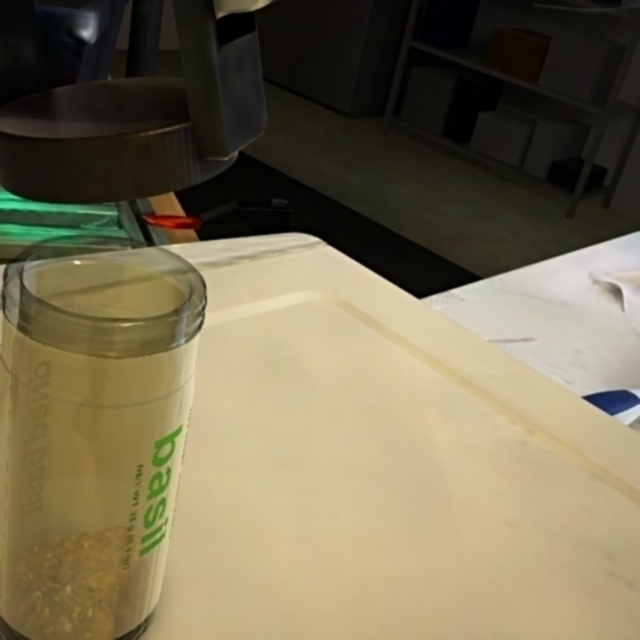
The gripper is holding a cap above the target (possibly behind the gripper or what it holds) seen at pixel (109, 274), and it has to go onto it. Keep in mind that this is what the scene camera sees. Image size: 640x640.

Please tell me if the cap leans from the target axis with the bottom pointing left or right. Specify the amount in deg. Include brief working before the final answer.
Bottom at (121,163)
10 mm back along its center line: (113,117)
If it were straight, that would be at (125,118)
The difference has a component of 12.2 px left
At about 4.85 px/mm, that's 12.2 / 4.85 = 2.5 mm
Its rear end leans asin(2.5 / 10) = 14° that way, so its bottom points right
Answer: 14° right
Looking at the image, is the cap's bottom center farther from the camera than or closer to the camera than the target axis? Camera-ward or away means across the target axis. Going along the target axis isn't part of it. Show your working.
Bottom at (121,163), target at (109,274)
Gap along the axis ≈ 25.8 mm
Pushed straight on, it lands at (110,268)
Its miss has a component of 6.4 px farther from the camera
Scale that way ≈ 1.94 px/mm
Offset = 6.4 / 1.94 = 3.3 mm
Answer: farther
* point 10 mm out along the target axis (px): (113,235)
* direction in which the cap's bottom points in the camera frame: [0.05, 0.88, 0.48]
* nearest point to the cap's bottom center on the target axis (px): (119,168)
